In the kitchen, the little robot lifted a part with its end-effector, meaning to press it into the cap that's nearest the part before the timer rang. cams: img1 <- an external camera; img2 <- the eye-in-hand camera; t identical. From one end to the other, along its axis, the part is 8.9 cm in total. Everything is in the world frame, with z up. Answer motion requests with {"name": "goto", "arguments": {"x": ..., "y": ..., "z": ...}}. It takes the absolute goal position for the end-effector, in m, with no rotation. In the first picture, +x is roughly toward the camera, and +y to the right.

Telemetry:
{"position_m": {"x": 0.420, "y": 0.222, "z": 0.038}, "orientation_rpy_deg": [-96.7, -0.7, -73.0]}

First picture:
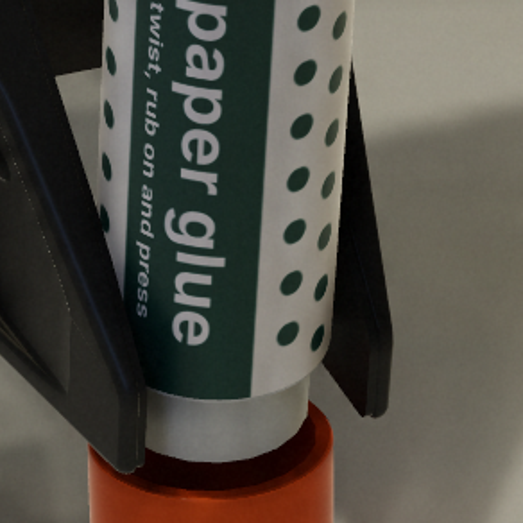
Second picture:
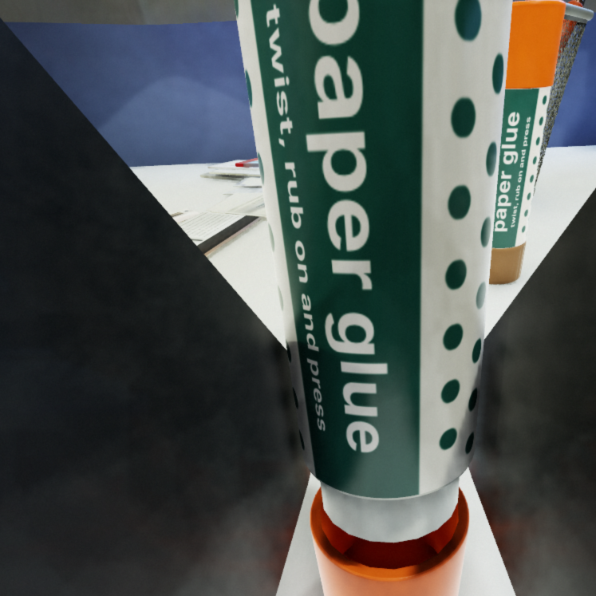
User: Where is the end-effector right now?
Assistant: {"x": 0.420, "y": 0.222, "z": 0.038}
